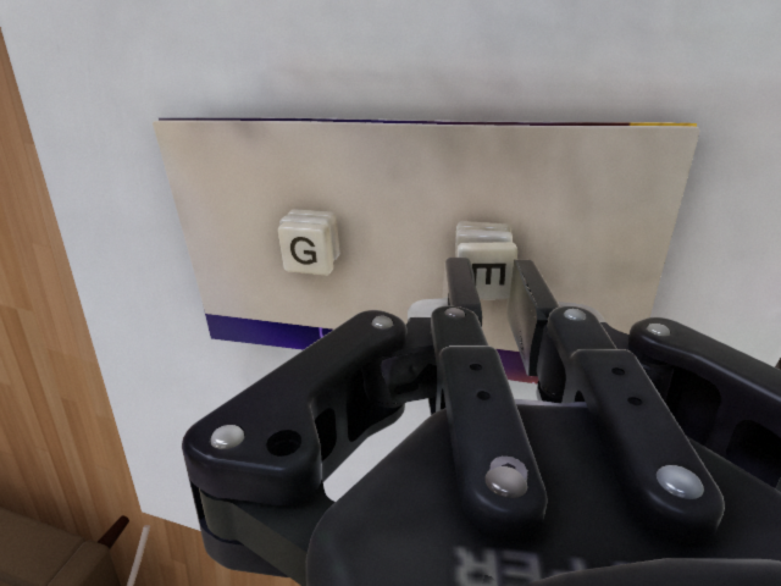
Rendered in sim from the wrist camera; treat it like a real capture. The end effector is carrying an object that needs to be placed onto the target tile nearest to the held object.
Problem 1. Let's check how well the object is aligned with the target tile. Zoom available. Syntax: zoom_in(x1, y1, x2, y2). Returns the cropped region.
zoom_in(420, 190, 550, 320)
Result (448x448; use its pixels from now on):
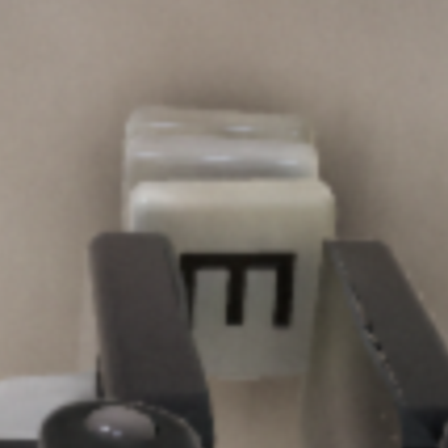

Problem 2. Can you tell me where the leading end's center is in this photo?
(224, 271)

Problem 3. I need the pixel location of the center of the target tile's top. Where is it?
(213, 242)

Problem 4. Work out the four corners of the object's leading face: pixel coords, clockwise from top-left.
(129, 180), (330, 177), (314, 358), (123, 359)

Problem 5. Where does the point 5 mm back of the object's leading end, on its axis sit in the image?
(230, 291)

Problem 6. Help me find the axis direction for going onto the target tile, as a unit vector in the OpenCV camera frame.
[0.26, -0.50, 0.83]

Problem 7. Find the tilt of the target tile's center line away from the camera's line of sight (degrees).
27 deg

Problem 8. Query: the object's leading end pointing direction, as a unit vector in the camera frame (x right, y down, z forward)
[0.04, -0.44, 0.90]

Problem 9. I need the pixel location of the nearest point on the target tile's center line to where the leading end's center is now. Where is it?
(205, 275)

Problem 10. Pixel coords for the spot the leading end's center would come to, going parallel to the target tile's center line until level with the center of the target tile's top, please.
(232, 238)

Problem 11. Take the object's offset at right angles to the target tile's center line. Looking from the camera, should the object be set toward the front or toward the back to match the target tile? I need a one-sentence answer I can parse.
It should be set toward the back.

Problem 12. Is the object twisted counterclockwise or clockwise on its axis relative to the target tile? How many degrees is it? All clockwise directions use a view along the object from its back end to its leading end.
0 deg

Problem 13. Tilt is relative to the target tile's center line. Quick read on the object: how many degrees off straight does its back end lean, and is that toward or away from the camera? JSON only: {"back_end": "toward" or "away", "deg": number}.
{"back_end": "toward", "deg": 7}

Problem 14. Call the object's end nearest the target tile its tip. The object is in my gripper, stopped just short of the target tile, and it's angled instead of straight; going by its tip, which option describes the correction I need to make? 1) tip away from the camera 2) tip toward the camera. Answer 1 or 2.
2

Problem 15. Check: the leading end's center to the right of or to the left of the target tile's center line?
Right

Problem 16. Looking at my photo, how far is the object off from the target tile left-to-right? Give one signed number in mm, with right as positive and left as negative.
+2 mm

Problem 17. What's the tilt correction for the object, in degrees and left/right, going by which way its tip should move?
12° right

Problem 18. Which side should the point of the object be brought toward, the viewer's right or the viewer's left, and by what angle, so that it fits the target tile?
The viewer's right, 12°

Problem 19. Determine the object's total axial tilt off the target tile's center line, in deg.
14 deg
